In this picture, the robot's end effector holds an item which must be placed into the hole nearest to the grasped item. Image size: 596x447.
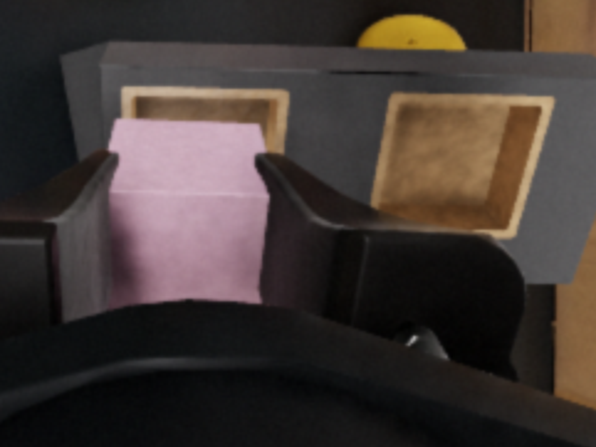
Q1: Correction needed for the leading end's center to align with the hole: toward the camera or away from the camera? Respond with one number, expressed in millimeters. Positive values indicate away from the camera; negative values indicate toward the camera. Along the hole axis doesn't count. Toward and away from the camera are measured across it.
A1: +1.6
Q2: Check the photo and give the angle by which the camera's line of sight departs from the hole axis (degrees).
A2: 25.1°
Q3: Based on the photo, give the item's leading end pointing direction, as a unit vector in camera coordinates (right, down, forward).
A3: [-0.01, -0.50, 0.87]
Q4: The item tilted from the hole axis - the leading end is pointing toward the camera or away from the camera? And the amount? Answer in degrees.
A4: toward, 4.4°
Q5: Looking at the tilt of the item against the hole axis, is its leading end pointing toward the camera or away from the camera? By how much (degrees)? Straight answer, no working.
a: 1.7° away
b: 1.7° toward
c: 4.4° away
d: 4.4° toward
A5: d
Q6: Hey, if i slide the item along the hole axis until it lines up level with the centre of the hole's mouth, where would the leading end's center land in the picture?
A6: (184, 159)
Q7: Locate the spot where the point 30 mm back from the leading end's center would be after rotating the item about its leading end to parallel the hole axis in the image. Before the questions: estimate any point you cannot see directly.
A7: (184, 246)
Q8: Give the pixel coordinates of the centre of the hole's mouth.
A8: (202, 164)
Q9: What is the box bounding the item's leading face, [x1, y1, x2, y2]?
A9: [113, 117, 260, 239]
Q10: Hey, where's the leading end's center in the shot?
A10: (184, 182)
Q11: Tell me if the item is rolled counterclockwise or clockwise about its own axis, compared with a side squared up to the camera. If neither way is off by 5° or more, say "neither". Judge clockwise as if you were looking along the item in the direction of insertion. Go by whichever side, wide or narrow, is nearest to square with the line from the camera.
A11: neither
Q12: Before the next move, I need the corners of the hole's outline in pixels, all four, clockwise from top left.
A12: (130, 95), (278, 99), (267, 226), (132, 223)
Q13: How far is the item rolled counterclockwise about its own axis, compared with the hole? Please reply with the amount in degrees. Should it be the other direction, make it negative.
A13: -0.8
